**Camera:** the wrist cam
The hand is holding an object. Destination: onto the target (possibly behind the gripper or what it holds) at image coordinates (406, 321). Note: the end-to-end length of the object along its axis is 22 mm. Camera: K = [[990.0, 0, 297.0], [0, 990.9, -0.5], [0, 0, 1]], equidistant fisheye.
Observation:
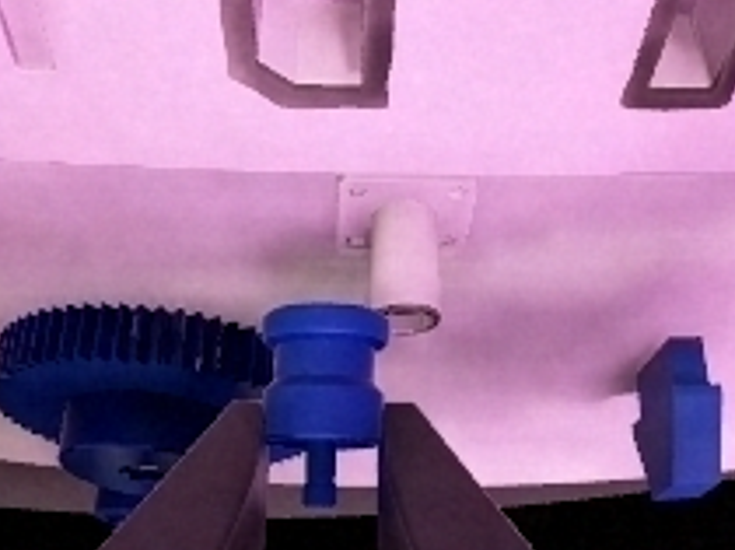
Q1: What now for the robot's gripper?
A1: Tilt the object's tail end 10° toward the viewer, pivoting on its leading end. Shift the object 9.5 mm to the right and 6.0 mm away from the viewer. Then push it straight on.
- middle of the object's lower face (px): (326, 316)
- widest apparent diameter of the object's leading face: 127 px
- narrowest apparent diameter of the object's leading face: 30 px
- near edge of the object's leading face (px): (323, 300)
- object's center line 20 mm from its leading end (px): (319, 487)
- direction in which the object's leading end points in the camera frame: [0.04, -0.84, 0.54]
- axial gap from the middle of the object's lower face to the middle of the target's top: 2.1 mm
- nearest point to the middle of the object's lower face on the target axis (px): (406, 337)
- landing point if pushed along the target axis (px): (326, 300)
